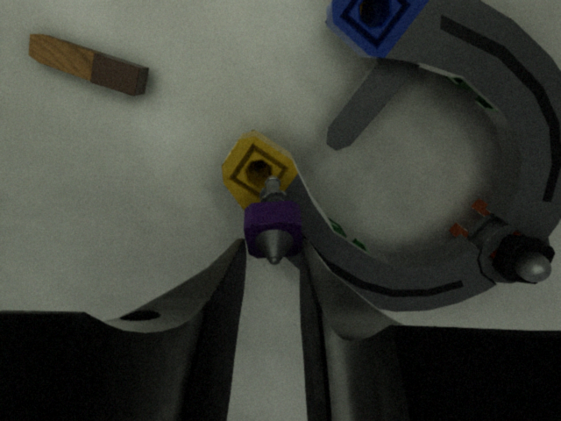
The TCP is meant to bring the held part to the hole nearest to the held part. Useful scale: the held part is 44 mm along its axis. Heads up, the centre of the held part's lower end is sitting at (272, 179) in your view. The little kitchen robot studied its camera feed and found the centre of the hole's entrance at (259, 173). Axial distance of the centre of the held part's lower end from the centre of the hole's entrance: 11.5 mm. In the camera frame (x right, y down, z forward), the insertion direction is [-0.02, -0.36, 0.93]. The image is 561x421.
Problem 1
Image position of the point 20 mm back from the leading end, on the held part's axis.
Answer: (273, 213)
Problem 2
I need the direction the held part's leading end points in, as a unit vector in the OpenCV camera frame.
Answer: [-0.03, -0.74, 0.67]
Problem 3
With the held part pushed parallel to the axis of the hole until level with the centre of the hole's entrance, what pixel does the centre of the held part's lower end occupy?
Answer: (272, 172)
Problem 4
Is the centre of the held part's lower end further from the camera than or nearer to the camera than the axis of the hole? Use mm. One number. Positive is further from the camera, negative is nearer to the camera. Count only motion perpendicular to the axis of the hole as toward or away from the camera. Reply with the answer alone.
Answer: -1
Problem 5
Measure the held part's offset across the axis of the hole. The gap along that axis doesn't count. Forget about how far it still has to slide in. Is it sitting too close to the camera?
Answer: Yes
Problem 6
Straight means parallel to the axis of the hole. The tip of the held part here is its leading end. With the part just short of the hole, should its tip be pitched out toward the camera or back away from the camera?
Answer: Back away from the camera
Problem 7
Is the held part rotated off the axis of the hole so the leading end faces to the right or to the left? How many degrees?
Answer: 2.5 deg left
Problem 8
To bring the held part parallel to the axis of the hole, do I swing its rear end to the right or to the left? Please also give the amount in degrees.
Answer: 2.5 deg left
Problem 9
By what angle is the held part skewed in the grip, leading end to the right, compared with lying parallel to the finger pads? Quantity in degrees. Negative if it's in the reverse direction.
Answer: -3.1
